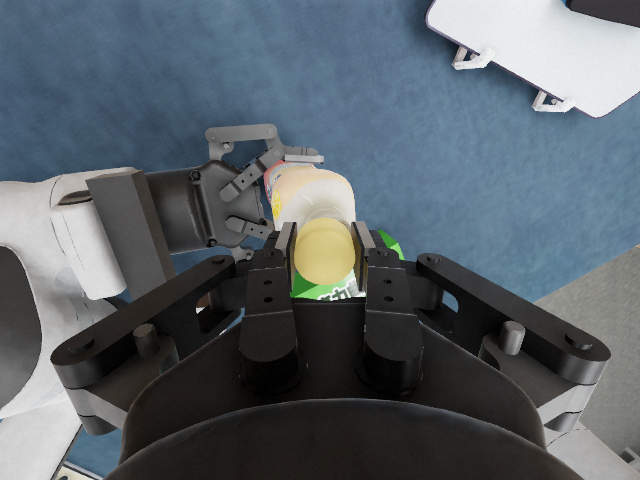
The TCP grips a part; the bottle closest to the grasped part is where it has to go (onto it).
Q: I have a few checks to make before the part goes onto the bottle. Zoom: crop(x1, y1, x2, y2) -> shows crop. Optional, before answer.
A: crop(260, 190, 380, 310)
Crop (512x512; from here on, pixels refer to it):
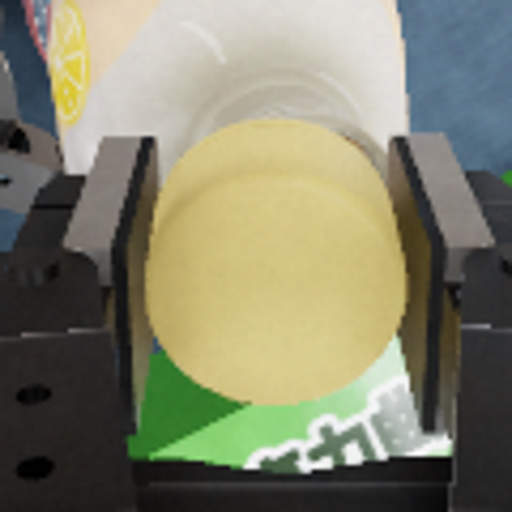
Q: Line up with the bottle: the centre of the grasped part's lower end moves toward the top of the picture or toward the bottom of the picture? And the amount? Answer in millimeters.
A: down, 1.4 mm
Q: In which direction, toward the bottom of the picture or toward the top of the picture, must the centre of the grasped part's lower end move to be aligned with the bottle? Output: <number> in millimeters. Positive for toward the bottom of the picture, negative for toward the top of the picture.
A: 1.4
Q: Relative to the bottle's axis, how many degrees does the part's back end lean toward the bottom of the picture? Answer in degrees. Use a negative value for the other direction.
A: 2.0
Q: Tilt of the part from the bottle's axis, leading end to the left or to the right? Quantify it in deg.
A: right, 12.7 deg
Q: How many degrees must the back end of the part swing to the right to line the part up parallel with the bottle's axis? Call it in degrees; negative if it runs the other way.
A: 12.7
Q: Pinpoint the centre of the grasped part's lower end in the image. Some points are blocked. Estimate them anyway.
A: [273, 230]
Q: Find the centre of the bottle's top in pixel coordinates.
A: [312, 212]
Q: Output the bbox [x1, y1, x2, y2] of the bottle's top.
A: [220, 121, 403, 297]
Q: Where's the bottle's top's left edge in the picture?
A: [218, 220]
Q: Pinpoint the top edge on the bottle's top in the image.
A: [314, 120]
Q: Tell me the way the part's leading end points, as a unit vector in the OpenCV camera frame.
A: [0.00, -0.40, 0.92]
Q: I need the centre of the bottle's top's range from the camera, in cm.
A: 16.7 cm
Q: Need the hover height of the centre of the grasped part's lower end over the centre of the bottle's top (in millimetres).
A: 8.5 mm
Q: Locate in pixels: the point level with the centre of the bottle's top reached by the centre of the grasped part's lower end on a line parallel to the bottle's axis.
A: [258, 207]
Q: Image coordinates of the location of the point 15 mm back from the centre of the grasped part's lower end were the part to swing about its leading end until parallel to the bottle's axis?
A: [303, 277]
